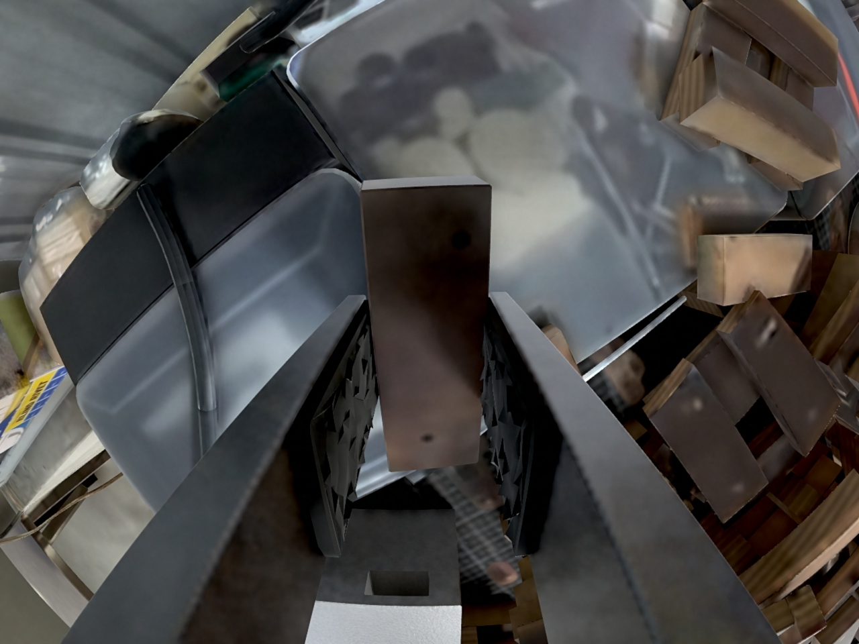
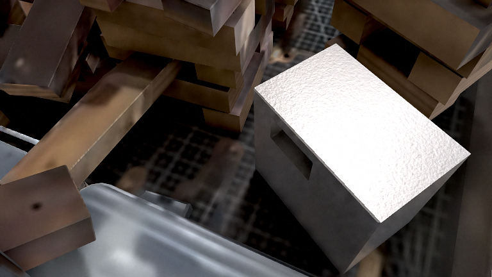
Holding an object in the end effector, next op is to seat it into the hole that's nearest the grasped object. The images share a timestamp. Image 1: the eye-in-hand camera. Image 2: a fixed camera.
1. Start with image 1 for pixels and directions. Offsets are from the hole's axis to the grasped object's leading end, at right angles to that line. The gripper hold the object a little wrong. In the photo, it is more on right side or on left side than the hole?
Right side
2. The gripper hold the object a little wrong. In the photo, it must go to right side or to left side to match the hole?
Left side
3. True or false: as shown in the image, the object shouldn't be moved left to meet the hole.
False
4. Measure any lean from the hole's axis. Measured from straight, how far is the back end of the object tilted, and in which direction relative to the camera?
16.4°, toward the camera
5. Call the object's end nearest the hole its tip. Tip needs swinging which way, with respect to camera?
Toward the camera.
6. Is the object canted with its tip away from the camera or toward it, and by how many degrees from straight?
Tip away from the camera, 16.4°
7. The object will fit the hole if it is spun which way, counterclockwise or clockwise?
clockwise
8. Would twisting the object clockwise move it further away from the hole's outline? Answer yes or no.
No
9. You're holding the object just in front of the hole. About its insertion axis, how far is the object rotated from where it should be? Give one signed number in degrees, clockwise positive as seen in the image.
-7.1°
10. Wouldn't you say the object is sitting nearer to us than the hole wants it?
Yes
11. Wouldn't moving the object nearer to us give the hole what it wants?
No
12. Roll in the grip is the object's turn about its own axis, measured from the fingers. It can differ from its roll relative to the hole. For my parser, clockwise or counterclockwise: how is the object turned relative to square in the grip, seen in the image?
counterclockwise
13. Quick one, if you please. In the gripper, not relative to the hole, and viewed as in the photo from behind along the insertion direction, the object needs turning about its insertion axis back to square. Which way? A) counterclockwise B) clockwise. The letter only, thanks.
B
